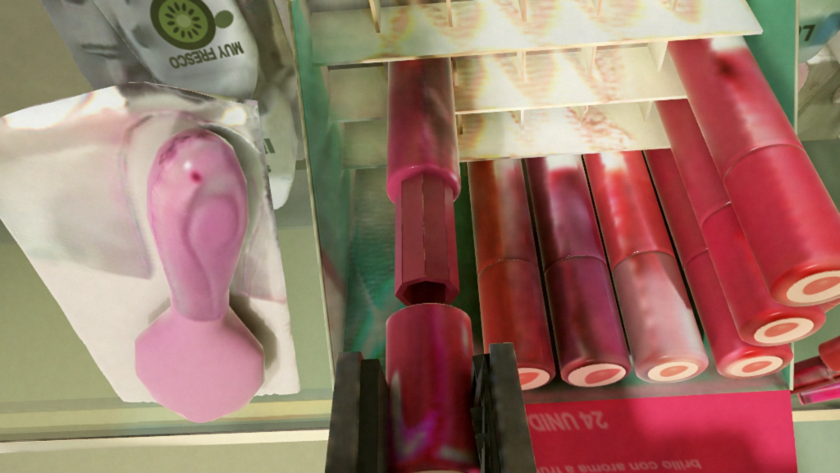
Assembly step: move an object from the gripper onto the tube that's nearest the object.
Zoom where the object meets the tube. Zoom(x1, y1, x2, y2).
zoom(300, 173, 600, 473)
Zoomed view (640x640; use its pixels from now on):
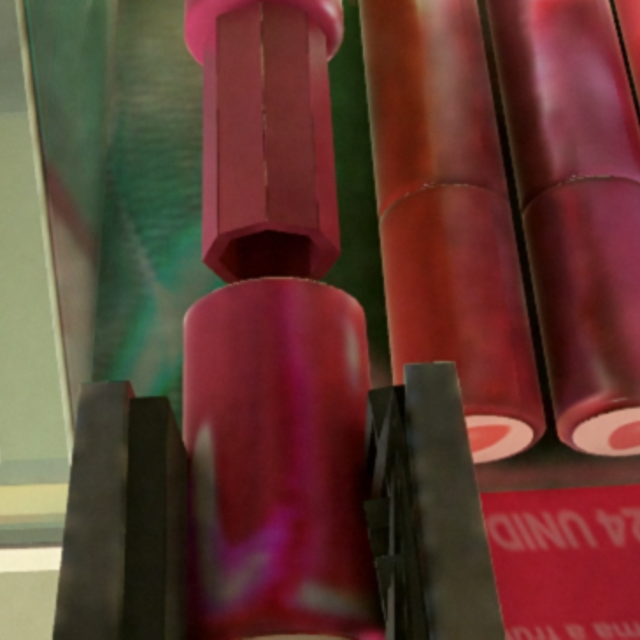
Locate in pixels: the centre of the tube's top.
[270, 257]
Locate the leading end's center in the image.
[274, 319]
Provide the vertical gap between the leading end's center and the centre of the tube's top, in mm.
4.6
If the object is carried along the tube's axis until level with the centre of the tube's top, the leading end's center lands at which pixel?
[272, 275]
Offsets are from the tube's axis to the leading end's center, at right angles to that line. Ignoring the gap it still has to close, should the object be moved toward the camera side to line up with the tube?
Yes
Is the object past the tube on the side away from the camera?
Yes
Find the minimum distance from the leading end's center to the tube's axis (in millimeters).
3.4
